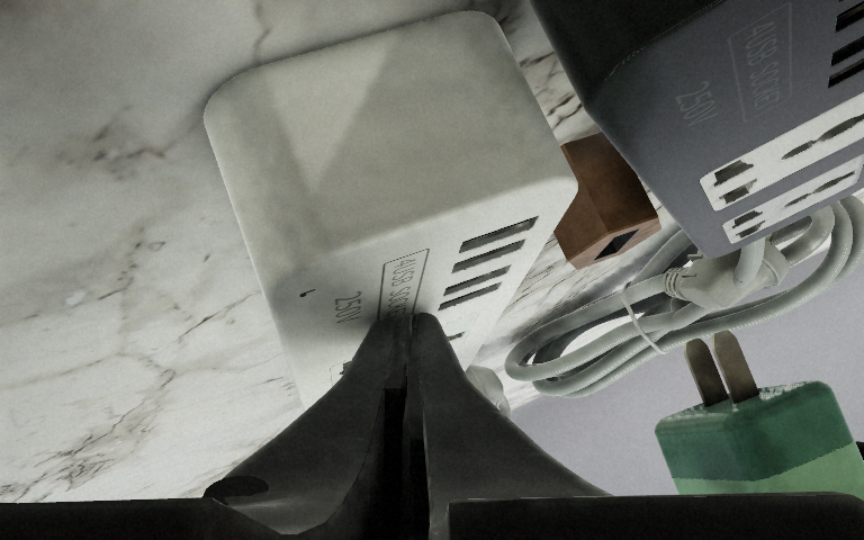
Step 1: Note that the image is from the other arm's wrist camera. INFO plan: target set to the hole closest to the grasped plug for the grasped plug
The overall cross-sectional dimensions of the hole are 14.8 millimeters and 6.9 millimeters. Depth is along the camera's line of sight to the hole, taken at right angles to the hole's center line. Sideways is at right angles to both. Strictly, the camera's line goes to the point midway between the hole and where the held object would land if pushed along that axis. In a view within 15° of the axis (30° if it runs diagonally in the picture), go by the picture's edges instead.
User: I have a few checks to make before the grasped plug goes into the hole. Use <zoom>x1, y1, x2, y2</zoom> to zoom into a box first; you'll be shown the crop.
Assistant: <zoom>474, 140, 864, 530</zoom>
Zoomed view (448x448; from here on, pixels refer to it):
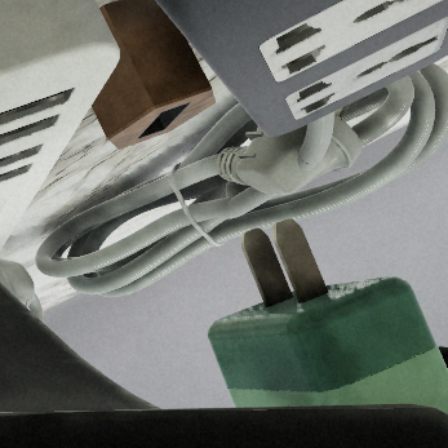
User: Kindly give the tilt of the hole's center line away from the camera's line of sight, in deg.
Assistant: 78°
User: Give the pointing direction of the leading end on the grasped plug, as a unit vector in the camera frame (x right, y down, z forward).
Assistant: [-0.33, -0.93, 0.16]
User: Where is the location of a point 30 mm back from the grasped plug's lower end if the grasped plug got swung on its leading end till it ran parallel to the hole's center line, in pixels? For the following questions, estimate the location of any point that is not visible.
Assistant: [338, 364]
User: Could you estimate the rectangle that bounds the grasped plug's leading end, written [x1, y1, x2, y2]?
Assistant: [237, 216, 295, 234]
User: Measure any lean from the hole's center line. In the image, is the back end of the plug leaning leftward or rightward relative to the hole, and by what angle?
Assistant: Leftward, 5°
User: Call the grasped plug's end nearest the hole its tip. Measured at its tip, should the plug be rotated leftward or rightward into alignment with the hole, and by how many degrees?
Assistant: Leftward, 5°
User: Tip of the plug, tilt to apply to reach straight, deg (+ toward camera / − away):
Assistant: -6°
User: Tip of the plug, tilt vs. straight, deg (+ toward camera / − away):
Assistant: 6°
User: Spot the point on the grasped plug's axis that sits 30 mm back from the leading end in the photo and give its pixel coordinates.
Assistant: [323, 367]
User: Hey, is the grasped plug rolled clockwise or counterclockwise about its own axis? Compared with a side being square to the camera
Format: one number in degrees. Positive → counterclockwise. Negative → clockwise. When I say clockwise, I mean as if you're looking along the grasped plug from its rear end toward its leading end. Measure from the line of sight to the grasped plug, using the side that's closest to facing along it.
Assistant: -31
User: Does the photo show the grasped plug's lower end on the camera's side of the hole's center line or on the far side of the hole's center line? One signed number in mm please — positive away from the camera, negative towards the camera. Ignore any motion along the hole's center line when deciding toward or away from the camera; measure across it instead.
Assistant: 5
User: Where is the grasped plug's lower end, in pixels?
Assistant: [265, 225]
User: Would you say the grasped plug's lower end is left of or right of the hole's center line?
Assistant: right
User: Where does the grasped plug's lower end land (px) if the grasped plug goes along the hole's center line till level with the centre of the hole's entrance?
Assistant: [203, 106]
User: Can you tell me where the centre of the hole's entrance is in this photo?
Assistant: [163, 121]
